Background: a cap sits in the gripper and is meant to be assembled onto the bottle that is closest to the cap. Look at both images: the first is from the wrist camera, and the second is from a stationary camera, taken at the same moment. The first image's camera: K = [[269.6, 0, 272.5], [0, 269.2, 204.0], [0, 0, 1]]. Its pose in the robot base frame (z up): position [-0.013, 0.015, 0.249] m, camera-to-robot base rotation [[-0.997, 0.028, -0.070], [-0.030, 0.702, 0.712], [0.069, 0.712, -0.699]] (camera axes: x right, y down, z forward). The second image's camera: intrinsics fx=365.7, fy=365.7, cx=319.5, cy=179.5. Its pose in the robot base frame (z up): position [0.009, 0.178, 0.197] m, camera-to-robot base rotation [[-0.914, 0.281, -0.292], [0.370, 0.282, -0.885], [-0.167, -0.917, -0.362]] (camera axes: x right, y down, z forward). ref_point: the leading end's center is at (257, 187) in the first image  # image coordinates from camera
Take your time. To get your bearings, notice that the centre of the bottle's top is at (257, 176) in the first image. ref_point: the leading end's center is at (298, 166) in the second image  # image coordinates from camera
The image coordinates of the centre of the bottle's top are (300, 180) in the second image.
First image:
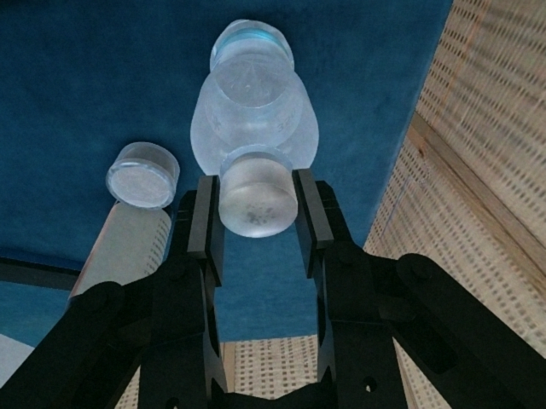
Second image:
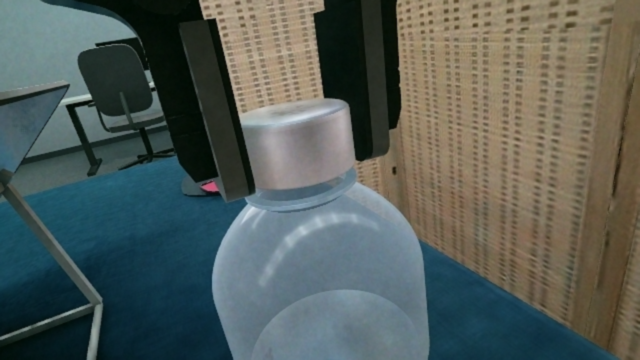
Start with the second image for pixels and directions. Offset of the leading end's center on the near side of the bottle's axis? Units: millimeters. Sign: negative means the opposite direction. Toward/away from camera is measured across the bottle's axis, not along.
2

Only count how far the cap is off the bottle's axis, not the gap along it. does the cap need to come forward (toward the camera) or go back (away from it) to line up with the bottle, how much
back, 2 mm

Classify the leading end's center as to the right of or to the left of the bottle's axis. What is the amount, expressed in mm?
0 mm

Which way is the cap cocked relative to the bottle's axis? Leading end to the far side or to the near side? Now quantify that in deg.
0 degrees

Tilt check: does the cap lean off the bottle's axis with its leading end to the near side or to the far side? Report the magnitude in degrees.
0 degrees

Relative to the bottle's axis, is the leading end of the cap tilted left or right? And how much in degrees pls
1 degree left

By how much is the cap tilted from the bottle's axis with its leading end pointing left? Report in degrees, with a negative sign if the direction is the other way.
1

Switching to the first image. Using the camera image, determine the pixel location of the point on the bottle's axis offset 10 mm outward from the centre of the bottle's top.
(258, 193)

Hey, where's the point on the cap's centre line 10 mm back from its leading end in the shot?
(258, 205)

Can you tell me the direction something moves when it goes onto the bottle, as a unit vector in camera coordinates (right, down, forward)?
[-0.07, -0.71, 0.70]

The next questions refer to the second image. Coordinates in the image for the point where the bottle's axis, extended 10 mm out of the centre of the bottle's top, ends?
(293, 145)

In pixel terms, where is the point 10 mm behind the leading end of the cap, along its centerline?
(292, 129)

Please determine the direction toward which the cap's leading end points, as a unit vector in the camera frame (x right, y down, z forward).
[0.15, 0.92, 0.36]

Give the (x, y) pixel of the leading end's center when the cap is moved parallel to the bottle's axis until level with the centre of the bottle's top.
(301, 182)

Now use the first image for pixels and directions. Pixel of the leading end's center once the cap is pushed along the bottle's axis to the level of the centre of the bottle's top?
(256, 180)
